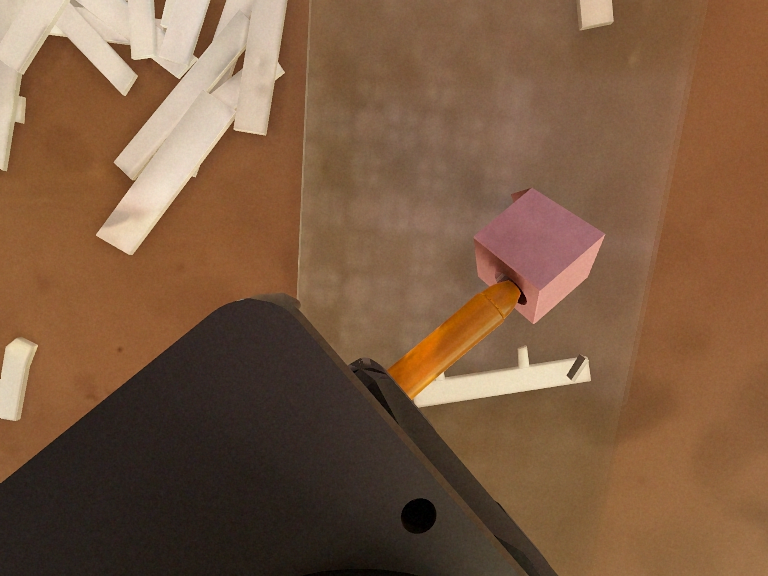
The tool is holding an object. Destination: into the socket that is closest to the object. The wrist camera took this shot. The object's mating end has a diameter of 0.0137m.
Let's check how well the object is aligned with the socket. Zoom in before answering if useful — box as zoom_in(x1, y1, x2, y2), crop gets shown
zoom_in(430, 240, 610, 420)
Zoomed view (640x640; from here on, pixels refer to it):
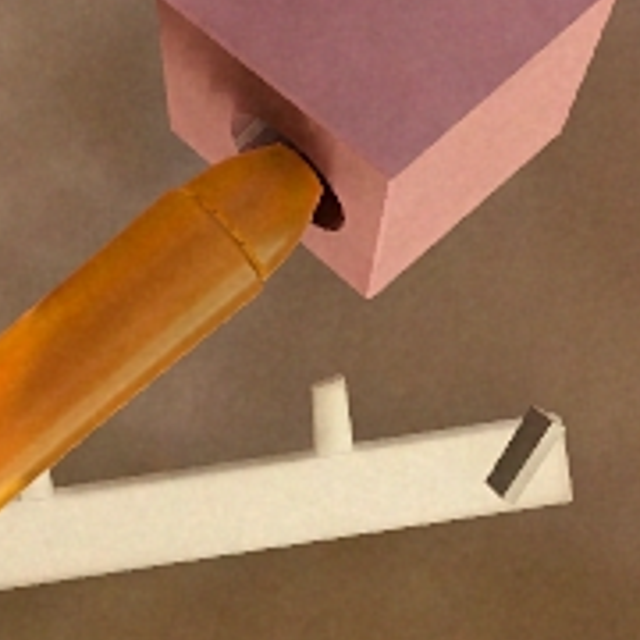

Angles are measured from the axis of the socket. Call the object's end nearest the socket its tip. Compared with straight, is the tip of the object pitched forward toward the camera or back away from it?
The tip is pitched forward toward the camera.

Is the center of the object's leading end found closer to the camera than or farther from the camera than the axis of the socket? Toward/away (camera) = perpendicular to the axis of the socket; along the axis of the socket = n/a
Closer

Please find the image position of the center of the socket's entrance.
(285, 172)

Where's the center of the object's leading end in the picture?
(300, 167)

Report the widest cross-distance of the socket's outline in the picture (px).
155 px

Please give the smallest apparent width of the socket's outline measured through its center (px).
51 px

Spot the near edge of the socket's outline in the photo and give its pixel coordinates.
(306, 154)

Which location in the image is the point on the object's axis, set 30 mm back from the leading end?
(77, 355)

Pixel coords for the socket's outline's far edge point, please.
(267, 188)

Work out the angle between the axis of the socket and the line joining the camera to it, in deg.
71°

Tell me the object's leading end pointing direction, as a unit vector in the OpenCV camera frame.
[0.76, -0.64, 0.01]

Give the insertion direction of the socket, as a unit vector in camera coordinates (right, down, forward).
[0.77, -0.63, 0.09]

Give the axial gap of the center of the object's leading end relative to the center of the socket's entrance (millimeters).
1 mm

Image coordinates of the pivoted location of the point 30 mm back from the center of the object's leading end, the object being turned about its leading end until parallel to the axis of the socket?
(81, 355)

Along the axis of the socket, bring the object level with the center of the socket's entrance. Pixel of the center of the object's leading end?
(309, 158)
